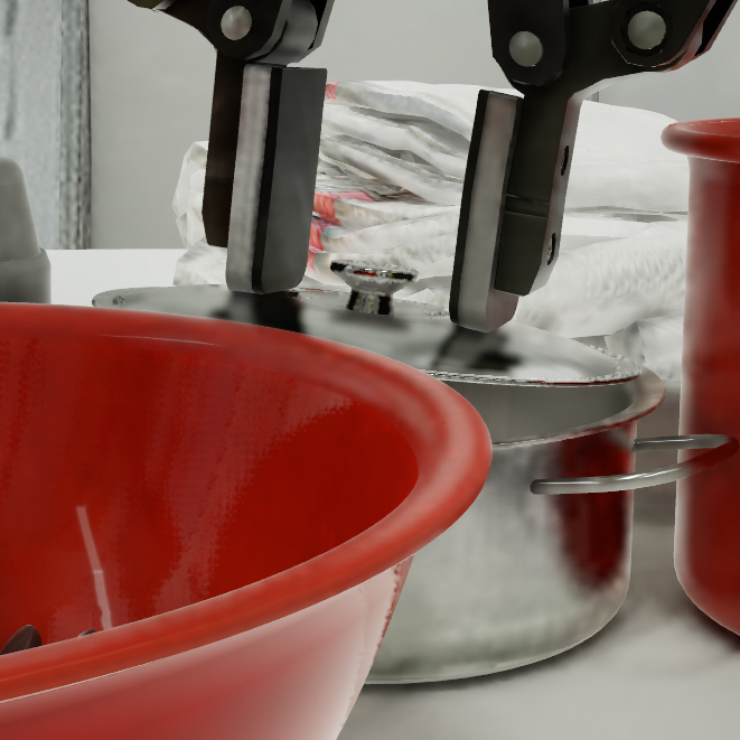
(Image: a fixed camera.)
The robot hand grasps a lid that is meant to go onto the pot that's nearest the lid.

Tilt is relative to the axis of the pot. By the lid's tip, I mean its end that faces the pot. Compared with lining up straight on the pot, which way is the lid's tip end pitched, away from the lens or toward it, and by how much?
Toward the lens, 4°
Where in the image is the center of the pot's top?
[370, 378]
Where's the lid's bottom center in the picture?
[366, 334]
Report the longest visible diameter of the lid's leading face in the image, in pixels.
552 px
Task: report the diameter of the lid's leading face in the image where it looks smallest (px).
65 px
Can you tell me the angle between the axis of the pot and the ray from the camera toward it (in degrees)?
78°
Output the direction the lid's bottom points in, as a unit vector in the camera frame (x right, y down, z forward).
[-0.13, 0.99, 0.11]
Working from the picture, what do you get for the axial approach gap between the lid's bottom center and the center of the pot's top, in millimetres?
7.2 mm
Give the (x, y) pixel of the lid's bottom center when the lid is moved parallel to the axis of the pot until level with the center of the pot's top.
[366, 375]
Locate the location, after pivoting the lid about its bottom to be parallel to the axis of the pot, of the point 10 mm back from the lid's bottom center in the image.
[366, 276]
